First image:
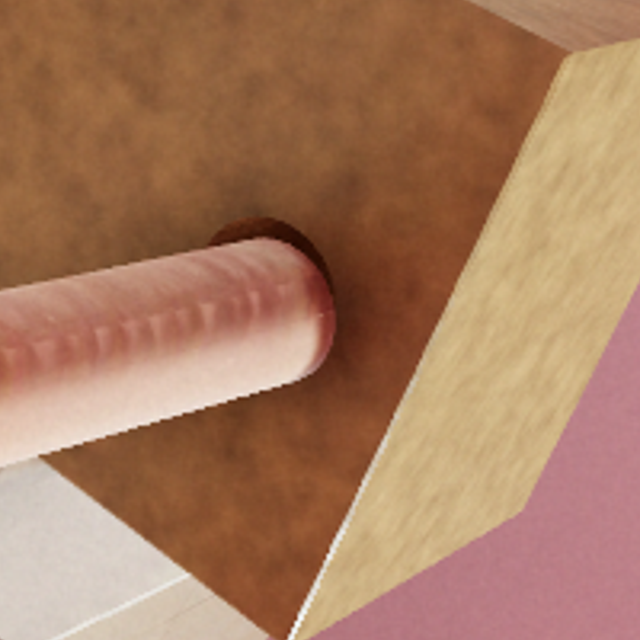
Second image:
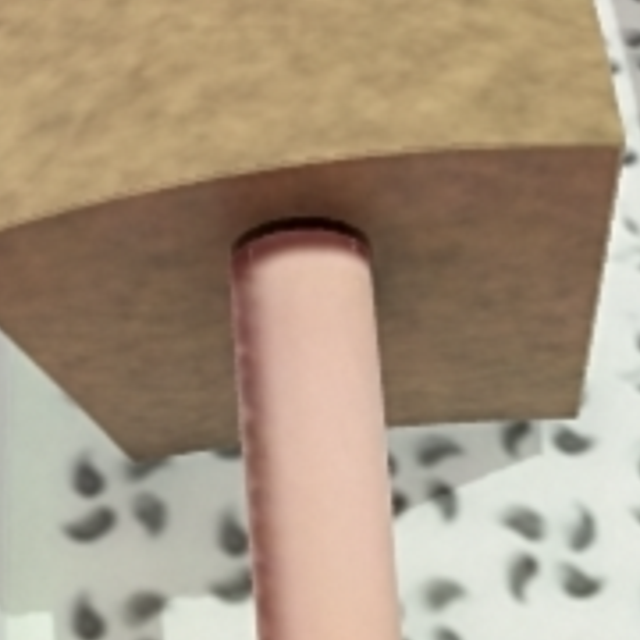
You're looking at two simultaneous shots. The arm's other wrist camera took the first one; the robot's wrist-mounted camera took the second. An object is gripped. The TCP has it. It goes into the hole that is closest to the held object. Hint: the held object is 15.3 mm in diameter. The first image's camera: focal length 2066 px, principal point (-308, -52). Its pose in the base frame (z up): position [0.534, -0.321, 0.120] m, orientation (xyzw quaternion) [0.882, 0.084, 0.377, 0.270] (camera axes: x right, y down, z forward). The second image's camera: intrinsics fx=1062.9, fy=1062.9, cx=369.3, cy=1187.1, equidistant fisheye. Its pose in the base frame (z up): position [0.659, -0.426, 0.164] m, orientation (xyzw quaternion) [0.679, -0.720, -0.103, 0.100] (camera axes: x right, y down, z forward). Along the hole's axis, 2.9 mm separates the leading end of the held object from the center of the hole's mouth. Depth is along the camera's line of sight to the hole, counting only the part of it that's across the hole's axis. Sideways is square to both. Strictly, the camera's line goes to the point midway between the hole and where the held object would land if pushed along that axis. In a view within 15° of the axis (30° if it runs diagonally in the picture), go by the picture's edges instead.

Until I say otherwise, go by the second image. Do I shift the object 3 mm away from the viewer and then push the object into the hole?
No. Swing the object's back end 5 degrees toward the viewer, pivoting on its leading end. Then make that move, and guide it straight in.
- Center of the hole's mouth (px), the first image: (265, 291)
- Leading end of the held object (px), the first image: (271, 310)
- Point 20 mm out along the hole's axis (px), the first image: (166, 325)
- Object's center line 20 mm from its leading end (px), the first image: (157, 337)
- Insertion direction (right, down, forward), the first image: [0.70, -0.05, 0.71]
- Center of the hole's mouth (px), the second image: (300, 253)
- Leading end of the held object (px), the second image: (299, 261)
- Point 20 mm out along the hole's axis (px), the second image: (308, 393)
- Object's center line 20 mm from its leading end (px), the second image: (310, 410)
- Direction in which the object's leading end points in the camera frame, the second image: [-0.07, -0.93, -0.36]
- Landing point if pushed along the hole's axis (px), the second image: (298, 242)
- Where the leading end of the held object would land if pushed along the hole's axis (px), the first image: (284, 305)
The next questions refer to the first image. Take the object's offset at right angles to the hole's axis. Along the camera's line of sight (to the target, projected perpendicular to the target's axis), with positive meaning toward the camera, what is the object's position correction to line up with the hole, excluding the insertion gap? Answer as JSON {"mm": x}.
{"mm": -2}
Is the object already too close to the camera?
Yes
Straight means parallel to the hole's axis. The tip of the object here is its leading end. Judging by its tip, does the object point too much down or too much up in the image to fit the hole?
down
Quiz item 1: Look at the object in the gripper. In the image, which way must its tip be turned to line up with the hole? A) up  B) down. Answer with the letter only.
A
